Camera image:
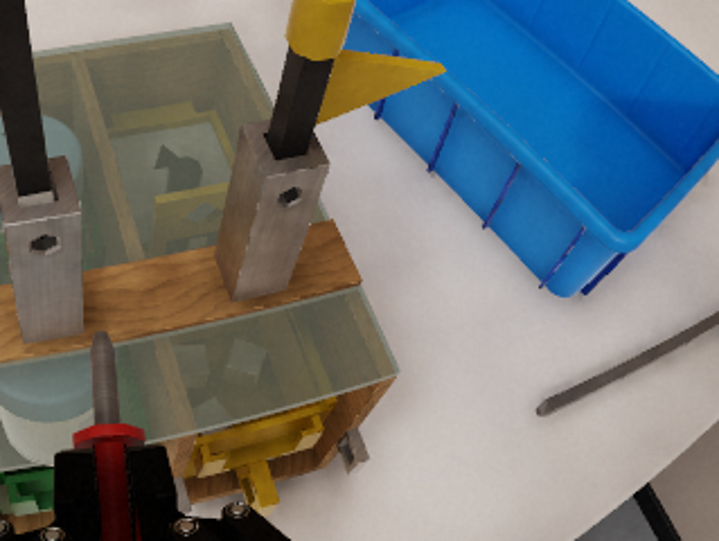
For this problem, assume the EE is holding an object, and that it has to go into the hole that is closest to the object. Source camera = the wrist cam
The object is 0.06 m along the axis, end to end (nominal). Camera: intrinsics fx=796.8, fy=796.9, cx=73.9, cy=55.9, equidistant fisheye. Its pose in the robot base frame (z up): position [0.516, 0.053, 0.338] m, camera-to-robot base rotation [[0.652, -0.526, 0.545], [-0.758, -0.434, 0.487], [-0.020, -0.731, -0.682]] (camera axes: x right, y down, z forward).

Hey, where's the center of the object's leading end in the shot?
(100, 333)
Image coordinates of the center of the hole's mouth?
(44, 245)
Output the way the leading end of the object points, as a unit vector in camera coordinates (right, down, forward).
[-0.04, -0.67, 0.74]
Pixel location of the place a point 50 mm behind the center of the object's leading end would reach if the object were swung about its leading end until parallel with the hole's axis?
(150, 527)
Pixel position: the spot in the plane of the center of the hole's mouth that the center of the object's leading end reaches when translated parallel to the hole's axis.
(76, 234)
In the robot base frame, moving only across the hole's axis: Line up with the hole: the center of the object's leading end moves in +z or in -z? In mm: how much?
-z, 2.5 mm
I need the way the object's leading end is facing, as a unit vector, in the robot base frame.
[0.73, 0.69, -0.01]
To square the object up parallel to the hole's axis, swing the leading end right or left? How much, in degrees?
left, 8.6 degrees
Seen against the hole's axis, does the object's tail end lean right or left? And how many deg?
left, 8.6 degrees
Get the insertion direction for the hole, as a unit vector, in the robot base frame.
[0.62, 0.79, 0.00]
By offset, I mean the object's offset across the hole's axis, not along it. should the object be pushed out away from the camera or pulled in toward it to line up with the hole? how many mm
pushed out away from the camera, 1.7 mm
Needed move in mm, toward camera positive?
-1.7 mm
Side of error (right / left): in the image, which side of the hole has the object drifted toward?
Right
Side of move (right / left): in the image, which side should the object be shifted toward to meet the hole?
Left
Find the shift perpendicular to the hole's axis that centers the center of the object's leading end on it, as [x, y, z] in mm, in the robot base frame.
[-6.8, 5.3, -2.5]
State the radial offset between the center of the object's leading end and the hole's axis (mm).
8.9 mm
